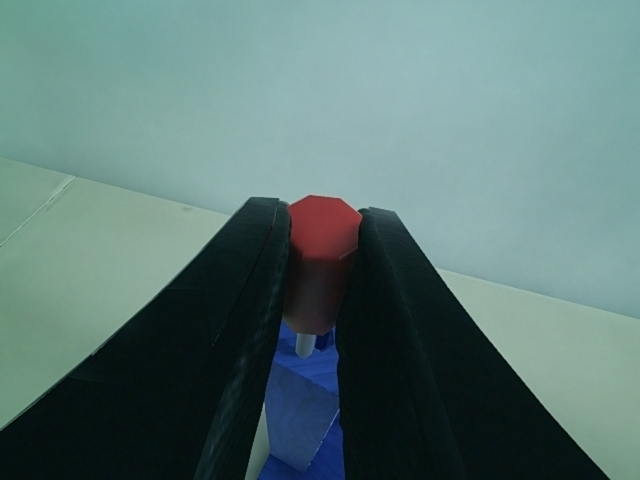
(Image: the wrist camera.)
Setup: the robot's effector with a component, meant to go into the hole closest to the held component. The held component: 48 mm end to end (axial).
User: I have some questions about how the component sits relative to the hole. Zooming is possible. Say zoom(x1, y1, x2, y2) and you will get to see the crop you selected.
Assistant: zoom(240, 290, 360, 410)
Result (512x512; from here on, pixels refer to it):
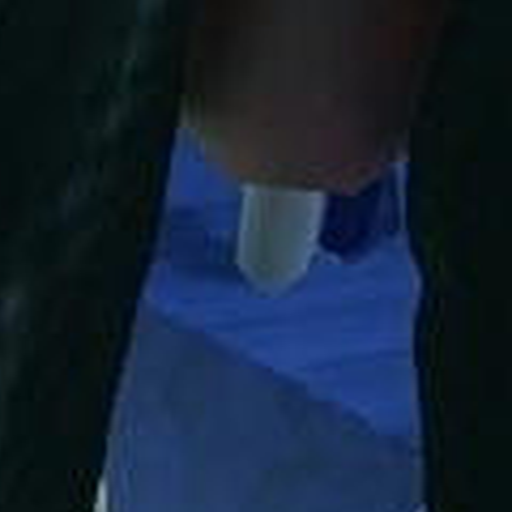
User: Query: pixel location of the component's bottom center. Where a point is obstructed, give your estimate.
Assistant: (269, 274)
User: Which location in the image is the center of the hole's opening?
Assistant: (341, 202)
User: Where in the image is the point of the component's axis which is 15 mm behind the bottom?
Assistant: (288, 156)
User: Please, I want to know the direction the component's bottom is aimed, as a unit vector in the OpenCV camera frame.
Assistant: [-0.10, 0.64, 0.76]
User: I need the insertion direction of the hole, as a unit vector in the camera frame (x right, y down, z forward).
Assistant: [-0.09, 0.62, 0.78]
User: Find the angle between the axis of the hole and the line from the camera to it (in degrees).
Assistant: 24
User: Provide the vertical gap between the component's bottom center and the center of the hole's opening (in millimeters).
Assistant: 1.1
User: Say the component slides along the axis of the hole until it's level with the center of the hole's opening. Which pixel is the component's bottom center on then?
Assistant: (268, 280)
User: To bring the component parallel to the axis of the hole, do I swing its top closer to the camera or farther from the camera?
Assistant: Closer
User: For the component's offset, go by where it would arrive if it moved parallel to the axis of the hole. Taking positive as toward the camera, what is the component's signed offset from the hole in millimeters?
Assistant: +5.7 mm
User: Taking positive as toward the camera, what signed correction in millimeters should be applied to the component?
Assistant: -5.7 mm
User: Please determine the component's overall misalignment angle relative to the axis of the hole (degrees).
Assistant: 2
